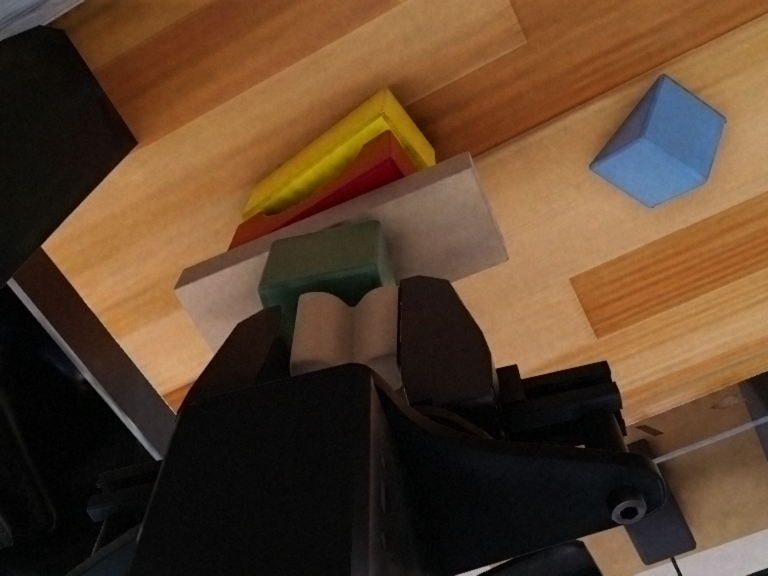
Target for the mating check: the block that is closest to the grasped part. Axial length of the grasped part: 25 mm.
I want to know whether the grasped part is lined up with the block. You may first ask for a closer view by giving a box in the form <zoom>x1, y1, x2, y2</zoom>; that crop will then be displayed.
<zoom>170, 170, 510, 510</zoom>
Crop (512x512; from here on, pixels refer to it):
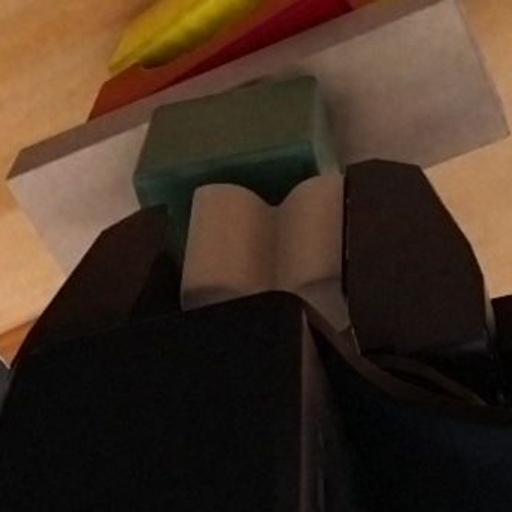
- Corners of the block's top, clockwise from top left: (128, 178), (308, 143), (346, 298), (177, 327)

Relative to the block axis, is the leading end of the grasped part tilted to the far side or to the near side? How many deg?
Near side, 5°

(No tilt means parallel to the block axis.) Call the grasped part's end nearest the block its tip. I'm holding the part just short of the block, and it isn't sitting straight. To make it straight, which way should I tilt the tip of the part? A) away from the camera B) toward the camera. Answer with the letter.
A
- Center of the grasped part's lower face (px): (279, 241)
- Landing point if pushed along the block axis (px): (281, 226)
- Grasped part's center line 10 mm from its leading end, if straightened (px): (277, 276)
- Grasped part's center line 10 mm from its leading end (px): (278, 281)

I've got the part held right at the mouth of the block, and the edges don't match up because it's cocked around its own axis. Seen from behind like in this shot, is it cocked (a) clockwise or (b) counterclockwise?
a

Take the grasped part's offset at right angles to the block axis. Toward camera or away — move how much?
3.3 mm away from the camera.

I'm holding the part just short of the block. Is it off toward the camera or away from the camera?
It's off toward the camera.
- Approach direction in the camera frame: [0.01, -0.46, 0.89]
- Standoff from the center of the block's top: 4.9 mm

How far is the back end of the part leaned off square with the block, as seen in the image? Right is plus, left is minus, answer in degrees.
2°

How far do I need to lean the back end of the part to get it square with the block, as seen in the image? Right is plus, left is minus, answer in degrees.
-2°

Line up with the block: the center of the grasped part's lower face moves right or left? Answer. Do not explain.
Left

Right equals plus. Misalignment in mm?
6.3 mm
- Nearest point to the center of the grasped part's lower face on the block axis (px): (237, 255)

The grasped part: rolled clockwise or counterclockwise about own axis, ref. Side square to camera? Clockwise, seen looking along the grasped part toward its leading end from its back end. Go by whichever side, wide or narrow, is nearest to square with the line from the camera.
Counterclockwise
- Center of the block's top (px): (240, 239)

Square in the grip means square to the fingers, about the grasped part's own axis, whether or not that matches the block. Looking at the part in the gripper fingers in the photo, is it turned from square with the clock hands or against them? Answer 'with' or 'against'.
with
